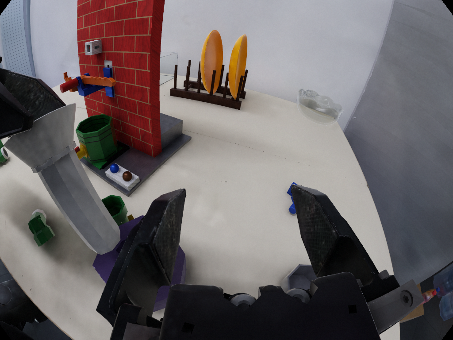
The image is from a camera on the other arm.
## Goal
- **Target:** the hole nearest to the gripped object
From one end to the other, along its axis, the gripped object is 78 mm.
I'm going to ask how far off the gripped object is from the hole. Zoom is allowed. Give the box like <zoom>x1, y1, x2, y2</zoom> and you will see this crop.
<zoom>0, 110, 230, 340</zoom>
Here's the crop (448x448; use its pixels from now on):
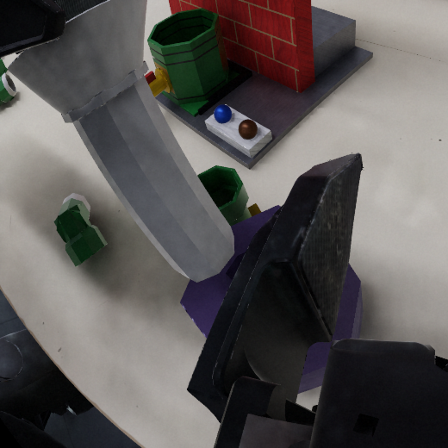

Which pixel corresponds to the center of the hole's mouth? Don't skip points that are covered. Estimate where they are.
x=250, y=272

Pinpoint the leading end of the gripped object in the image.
x=208, y=256

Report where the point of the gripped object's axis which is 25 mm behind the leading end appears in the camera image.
x=164, y=197

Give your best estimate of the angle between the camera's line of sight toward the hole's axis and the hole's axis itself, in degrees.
48

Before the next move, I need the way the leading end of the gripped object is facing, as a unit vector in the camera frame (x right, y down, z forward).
[0.20, 0.85, 0.49]

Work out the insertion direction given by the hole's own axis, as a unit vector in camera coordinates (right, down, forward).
[0.17, 0.81, 0.56]

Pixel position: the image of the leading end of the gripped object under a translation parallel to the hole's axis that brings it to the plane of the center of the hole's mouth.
x=252, y=300

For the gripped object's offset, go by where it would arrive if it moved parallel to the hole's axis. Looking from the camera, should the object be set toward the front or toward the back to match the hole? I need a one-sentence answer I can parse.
It should be set toward the back.

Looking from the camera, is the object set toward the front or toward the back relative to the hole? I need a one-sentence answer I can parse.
It is set toward the front.

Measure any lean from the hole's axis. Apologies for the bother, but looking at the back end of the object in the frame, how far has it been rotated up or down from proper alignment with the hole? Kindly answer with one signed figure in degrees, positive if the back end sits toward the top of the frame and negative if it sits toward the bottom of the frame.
+3°

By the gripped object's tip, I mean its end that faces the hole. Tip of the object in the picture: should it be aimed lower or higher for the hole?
higher

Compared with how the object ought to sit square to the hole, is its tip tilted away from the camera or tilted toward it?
Toward it

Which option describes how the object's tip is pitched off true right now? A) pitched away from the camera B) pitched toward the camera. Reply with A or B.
B

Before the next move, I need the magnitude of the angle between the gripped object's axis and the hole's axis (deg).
5
